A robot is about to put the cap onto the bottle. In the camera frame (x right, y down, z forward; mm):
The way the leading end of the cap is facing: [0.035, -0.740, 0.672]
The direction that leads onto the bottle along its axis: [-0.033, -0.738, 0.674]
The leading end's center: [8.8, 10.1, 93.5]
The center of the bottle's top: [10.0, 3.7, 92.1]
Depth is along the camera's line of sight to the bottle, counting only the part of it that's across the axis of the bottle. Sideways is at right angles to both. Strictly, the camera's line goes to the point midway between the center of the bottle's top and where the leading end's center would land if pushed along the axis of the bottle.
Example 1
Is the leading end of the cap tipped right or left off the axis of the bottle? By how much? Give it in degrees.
right, 4°
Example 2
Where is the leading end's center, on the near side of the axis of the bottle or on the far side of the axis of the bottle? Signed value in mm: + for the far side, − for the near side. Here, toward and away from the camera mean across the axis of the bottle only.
5
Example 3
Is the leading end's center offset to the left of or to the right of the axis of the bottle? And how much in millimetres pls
left, 2 mm
